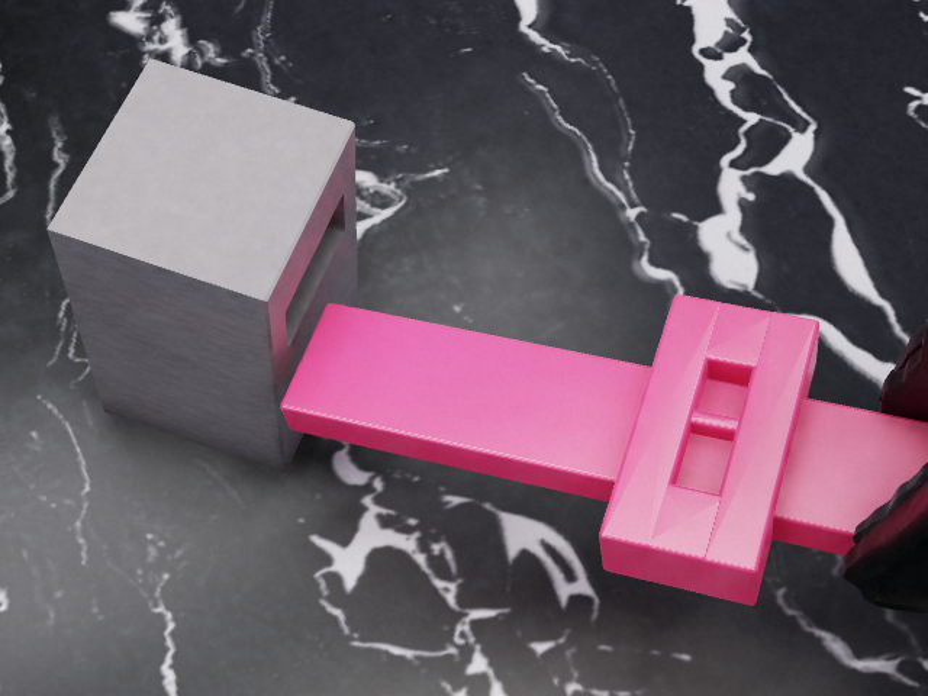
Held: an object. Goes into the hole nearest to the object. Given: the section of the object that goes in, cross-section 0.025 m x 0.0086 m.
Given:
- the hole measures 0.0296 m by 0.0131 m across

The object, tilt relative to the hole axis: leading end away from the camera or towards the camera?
away
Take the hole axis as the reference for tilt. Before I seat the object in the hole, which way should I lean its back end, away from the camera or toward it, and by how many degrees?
Away from the camera, by 9.5 degrees.
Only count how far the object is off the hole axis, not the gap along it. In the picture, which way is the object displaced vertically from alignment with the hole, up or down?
Down
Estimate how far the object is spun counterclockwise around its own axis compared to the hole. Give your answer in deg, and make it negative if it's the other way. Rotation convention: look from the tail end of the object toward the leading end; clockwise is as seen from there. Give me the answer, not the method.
-0.8
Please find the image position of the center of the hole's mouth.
(316,270)
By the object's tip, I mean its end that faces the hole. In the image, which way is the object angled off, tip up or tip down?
Tip down
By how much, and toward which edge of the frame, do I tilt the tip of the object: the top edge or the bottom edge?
6.3° toward the top edge
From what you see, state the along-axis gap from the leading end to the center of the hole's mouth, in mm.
4.8 mm
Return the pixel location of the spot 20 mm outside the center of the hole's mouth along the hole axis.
(413,301)
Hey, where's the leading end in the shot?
(307,365)
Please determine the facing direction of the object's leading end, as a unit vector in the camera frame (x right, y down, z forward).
[-0.94, -0.19, 0.28]
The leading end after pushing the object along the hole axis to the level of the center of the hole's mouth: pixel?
(284,357)
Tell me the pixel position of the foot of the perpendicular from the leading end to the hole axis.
(339,277)
